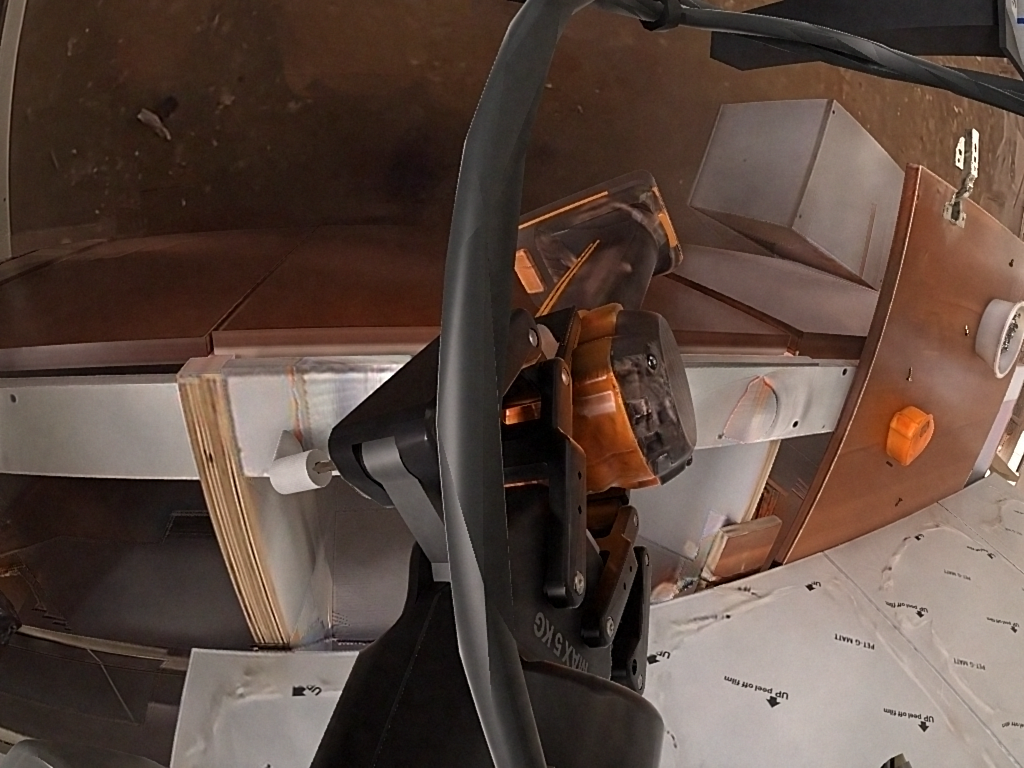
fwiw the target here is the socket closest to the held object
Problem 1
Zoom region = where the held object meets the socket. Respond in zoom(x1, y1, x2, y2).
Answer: zoom(270, 400, 370, 500)
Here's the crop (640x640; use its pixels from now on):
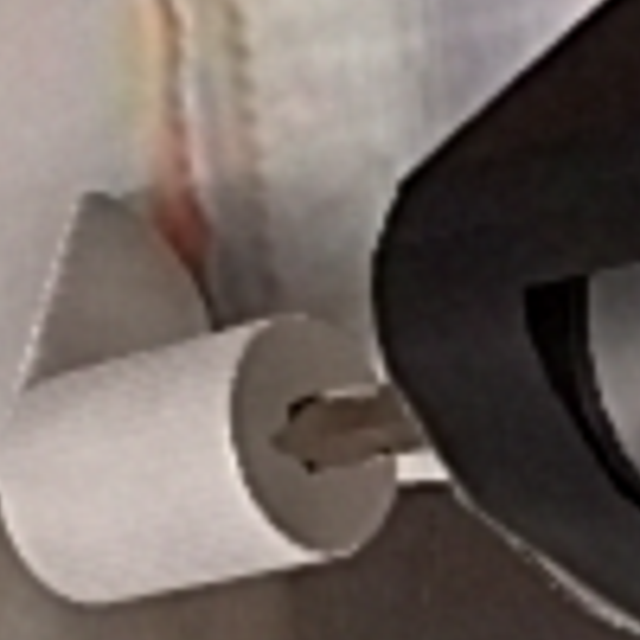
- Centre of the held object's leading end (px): [277, 442]
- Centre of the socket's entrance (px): [315, 434]
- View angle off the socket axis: 46 degrees
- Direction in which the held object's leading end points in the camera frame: [-0.86, 0.25, 0.44]
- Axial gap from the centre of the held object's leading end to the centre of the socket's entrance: 3.0 mm
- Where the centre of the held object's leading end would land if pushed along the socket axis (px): [254, 448]
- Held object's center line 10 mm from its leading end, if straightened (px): [358, 423]
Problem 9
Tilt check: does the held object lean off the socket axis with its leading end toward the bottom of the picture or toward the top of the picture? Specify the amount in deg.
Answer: 1 degree up
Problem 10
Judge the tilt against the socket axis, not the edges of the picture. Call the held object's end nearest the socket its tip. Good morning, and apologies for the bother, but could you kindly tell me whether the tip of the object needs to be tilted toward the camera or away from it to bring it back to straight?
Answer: Toward
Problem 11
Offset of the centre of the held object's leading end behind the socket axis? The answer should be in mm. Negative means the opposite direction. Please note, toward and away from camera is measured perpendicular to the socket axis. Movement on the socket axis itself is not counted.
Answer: -8.1
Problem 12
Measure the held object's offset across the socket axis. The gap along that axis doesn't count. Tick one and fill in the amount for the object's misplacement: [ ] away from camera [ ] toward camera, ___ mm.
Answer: Toward camera, 8.1 mm
